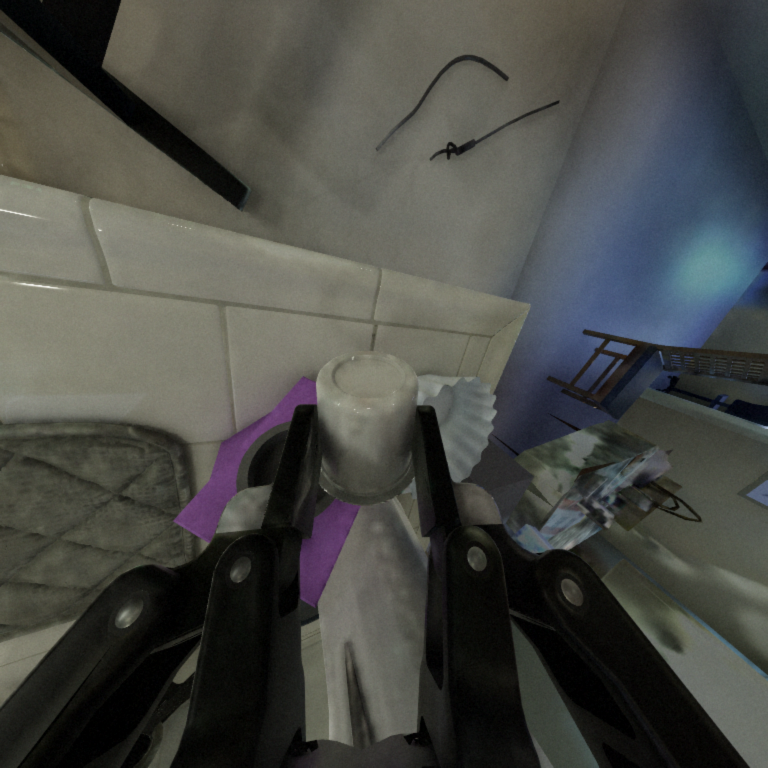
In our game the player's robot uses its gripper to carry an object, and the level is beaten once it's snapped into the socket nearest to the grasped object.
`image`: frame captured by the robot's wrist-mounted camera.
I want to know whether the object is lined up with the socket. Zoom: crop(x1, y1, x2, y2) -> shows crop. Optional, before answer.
crop(170, 260, 500, 590)
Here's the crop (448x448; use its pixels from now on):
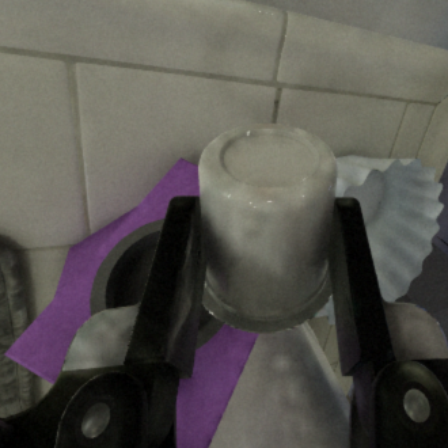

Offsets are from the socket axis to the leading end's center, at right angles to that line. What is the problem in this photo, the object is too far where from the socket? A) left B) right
B

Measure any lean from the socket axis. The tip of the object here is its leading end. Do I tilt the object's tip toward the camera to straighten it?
No.

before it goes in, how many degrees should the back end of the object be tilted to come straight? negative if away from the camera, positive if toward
+15.8°

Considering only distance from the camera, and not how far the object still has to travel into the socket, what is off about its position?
It is too close to the camera

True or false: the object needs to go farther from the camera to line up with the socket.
True
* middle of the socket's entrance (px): x=169, y=280
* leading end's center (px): x=266, y=259
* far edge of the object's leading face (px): x=249, y=209
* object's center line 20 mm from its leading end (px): x=267, y=220
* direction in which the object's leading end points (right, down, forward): [-0.07, 0.78, 0.62]
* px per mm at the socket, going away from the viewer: 2.3
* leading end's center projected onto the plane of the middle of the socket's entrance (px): x=259, y=290
